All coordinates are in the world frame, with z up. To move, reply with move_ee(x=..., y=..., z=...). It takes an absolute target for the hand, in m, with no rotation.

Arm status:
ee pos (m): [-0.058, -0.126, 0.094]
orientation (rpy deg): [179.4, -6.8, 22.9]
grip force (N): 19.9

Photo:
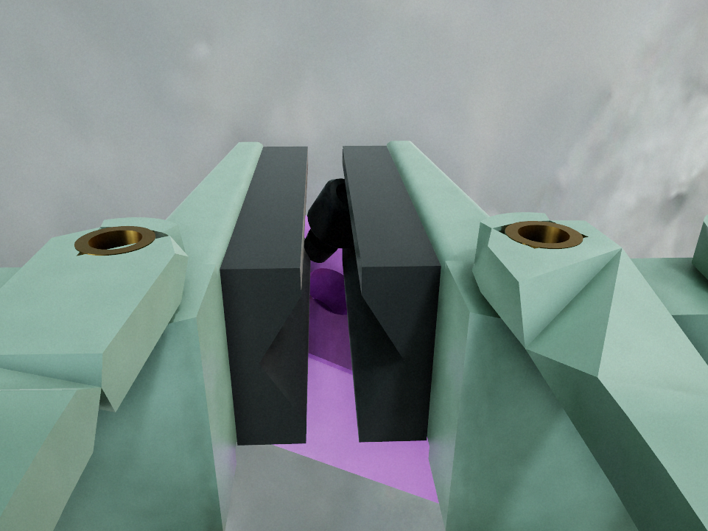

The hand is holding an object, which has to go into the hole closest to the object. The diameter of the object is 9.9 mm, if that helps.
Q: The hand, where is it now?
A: [-0.058, -0.126, 0.094]
